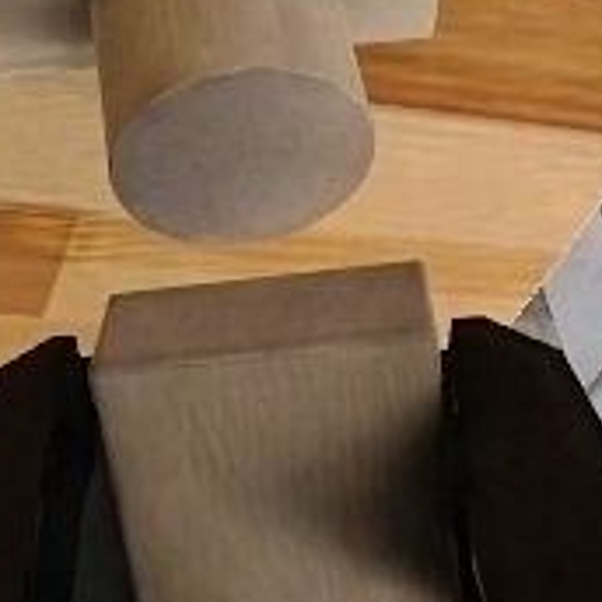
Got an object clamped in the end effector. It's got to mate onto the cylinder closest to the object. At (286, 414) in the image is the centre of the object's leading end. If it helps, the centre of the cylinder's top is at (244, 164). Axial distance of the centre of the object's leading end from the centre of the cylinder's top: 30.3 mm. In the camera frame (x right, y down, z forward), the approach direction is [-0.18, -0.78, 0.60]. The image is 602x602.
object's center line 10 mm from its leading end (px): (284, 471)
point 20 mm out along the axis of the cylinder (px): (273, 313)
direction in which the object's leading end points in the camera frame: [-0.02, -0.40, 0.91]
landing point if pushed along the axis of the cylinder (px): (242, 179)
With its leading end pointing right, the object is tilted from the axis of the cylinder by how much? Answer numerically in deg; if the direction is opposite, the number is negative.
6
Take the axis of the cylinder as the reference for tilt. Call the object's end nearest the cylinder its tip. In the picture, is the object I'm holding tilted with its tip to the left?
No
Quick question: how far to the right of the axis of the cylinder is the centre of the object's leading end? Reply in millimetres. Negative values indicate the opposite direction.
-0.5
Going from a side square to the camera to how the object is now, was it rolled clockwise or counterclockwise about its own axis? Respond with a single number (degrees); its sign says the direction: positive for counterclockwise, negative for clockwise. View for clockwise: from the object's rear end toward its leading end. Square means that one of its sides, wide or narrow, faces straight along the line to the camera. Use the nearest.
9
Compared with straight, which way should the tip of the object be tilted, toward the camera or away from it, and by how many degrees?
Toward the camera, 29°
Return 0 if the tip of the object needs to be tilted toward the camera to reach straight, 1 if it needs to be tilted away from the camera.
0
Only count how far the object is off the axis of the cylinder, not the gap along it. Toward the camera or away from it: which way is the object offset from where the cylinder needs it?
Away
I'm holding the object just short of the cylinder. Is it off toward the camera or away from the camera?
It's off away from the camera.
